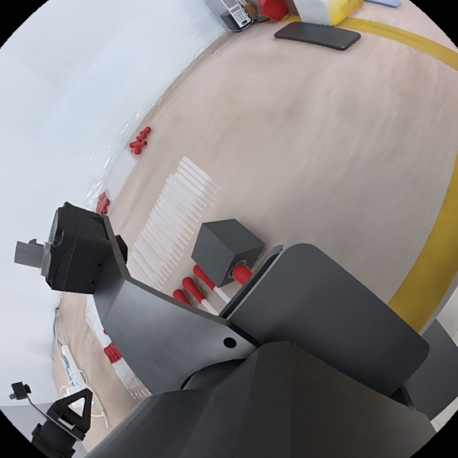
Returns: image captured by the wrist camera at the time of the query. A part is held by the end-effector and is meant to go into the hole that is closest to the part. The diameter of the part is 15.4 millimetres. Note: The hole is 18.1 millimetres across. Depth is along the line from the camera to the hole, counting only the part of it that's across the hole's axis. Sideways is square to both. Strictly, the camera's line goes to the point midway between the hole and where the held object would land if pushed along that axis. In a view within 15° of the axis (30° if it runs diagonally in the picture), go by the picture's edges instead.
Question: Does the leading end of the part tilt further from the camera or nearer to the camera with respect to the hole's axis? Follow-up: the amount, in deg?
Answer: 6° further
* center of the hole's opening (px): (237, 269)
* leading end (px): (235, 267)
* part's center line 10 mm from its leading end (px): (243, 275)
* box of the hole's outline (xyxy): [229, 261, 244, 276]
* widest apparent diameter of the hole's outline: 20 px
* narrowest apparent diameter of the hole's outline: 7 px
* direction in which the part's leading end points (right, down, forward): [-0.60, -0.53, 0.60]

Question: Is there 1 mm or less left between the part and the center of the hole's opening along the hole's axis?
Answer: yes
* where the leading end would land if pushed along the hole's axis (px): (235, 267)
